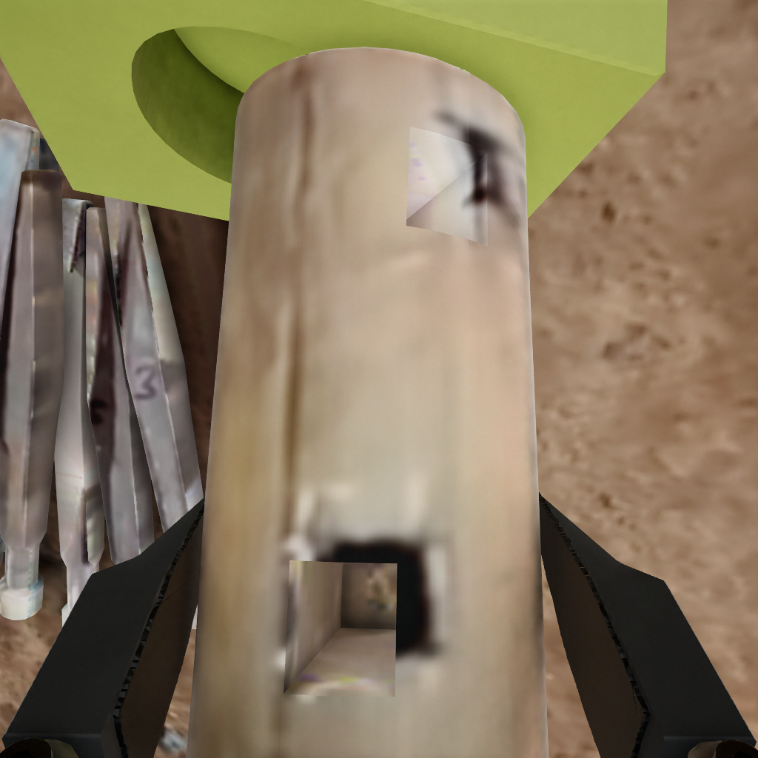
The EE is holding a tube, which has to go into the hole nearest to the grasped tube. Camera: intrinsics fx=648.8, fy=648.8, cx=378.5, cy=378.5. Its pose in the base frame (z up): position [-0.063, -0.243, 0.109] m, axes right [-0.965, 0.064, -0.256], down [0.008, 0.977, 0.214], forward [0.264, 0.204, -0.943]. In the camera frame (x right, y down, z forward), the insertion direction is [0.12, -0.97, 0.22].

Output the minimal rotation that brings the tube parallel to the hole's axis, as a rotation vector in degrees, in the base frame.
[2, 2, -5]
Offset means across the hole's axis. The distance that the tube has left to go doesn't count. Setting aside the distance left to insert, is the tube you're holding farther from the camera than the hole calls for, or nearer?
Nearer
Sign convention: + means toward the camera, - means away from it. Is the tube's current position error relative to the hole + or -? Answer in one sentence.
The error is +.
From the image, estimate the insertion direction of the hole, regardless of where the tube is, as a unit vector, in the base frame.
[-0.07, -0.89, -0.45]
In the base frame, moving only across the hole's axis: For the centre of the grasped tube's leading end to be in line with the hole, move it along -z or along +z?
-z
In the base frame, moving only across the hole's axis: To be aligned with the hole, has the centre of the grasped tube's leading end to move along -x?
no
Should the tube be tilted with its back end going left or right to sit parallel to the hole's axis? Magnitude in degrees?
6° left
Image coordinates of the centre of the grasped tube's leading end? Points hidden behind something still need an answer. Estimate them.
(375, 143)
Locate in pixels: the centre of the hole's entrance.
(264, 129)
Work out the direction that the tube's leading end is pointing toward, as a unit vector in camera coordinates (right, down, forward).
[0.02, -0.98, 0.21]
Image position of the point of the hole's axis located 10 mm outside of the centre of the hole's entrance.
(257, 166)
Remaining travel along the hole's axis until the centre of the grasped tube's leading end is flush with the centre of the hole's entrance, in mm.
8.1 mm
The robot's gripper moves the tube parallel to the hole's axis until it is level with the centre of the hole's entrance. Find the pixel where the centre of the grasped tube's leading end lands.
(380, 111)
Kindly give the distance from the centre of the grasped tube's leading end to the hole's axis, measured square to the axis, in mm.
31.1
